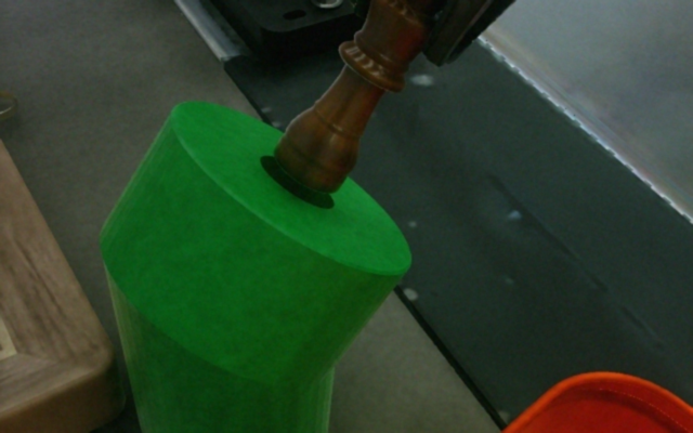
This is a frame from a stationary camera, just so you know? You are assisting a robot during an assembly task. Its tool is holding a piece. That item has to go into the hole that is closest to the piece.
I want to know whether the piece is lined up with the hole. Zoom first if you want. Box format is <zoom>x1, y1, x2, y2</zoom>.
<zoom>140, 0, 470, 330</zoom>
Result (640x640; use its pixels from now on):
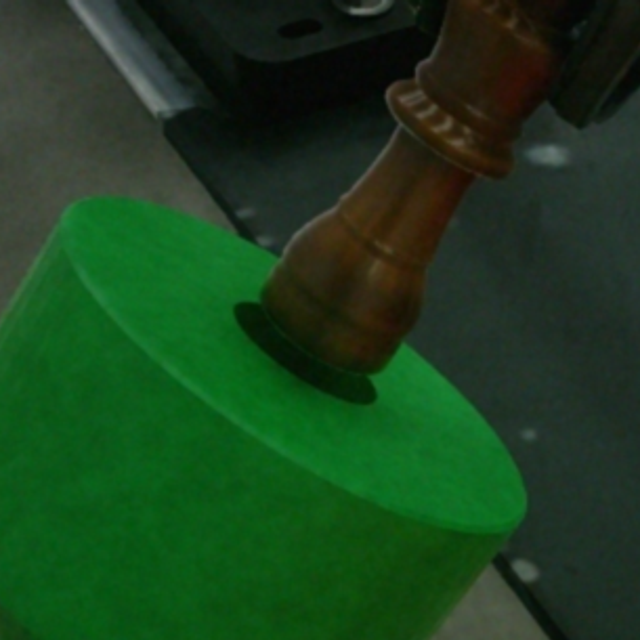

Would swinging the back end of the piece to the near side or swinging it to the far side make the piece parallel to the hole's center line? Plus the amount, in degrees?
6° to the far side

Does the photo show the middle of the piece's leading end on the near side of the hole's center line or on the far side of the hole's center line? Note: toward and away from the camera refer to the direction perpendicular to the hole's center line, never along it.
near side

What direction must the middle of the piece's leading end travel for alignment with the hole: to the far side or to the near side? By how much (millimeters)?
5.4 mm to the far side

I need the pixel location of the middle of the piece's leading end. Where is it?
(322, 330)

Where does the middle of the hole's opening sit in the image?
(306, 352)

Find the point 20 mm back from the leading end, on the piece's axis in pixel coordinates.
(407, 197)

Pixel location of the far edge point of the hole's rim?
(319, 333)

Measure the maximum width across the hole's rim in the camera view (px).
170

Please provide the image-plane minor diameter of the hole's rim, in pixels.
49

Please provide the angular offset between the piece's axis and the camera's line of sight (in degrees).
68

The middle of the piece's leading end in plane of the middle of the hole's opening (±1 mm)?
no

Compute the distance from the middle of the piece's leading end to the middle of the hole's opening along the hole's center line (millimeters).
5.1

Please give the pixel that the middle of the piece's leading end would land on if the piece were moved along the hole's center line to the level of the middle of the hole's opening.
(299, 363)
